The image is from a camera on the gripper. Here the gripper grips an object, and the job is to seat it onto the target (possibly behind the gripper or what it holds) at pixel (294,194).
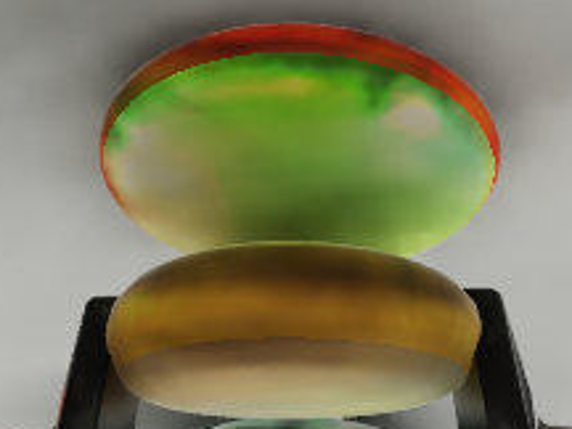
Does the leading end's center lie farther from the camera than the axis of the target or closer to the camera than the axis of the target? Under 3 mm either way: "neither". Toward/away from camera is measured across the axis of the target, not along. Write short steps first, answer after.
Leading end at (297, 292), target at (294, 194)
Gap along the axis ≈ 18.3 mm
Pushed straight on, it lands at (300, 209)
Its miss has a component of 14.9 px farther from the camera
Scale that way ≈ 3.01 px/mm
Offset = 14.9 / 3.01 = 5.0 mm
=> farther
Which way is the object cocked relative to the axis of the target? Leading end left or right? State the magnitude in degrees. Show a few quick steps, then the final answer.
Leading end at (297, 292)
10 mm back along its center line: (296, 345)
If it were straight, that would be at (295, 342)
The difference has a component of 1.5 px right
At about 5.65 px/mm, that's 1.5 / 5.65 = 0.3 mm
Its tail end leans asin(0.3 / 10) = 2° that way, so its leading end points left
=> 2 deg left
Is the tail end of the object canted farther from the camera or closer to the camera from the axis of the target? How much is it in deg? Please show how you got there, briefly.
Leading end at (297, 292)
10 mm back along its center line: (296, 345)
If it were straight, that would be at (295, 342)
The difference has a component of 3.4 px farther from the camera
At about 2.34 px/mm, that's 3.4 / 2.34 = 1.5 mm
Its tail end leans asin(1.5 / 10) = 9° that way, so its leading end points closer to the camera
=> 9 deg farther
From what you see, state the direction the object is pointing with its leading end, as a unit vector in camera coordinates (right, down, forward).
[0.01, -0.93, 0.36]
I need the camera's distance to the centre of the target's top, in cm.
14.3 cm
